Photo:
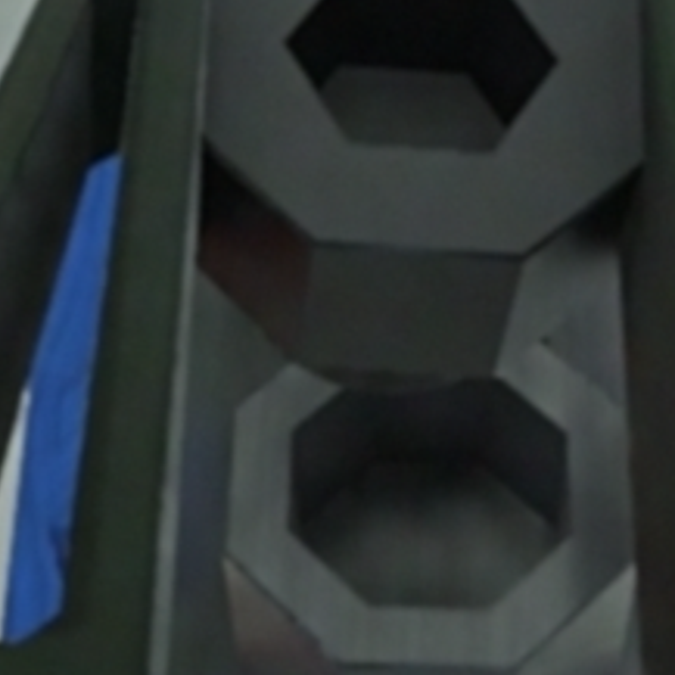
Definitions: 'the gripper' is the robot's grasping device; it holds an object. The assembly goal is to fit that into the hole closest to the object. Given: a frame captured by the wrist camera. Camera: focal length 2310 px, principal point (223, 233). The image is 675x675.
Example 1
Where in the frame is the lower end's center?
(381, 274)

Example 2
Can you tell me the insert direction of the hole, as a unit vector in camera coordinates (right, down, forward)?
[0.07, 0.58, 0.81]

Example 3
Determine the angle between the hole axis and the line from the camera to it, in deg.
29.5°

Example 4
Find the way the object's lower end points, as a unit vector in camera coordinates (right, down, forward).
[-0.04, 0.56, 0.83]

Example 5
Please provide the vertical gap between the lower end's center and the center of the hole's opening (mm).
17.6 mm

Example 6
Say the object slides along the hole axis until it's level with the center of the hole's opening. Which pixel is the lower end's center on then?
(384, 426)

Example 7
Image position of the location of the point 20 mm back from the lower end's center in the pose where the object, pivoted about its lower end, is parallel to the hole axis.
(377, 57)

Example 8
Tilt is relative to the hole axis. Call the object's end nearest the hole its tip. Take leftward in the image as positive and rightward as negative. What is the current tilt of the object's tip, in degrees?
6.2°

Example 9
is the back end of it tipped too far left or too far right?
right

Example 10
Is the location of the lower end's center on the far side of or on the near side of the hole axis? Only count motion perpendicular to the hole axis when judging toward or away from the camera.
far side

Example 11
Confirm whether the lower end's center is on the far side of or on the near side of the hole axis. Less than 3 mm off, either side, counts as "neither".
far side

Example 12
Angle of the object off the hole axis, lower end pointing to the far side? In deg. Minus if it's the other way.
1.1
